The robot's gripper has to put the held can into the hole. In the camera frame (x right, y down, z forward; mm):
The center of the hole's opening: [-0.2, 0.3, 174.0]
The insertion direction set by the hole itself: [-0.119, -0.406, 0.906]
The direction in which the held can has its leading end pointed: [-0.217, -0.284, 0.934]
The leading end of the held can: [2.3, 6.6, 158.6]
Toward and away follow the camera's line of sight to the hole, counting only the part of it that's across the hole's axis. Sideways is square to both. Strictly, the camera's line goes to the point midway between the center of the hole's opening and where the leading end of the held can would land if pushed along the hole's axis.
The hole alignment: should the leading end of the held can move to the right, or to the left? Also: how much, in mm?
left, 0.7 mm
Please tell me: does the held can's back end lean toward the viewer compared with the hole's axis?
yes
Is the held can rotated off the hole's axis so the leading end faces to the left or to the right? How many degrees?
left, 7.4°
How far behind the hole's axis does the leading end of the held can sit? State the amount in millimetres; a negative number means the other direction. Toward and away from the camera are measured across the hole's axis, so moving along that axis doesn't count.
-0.4
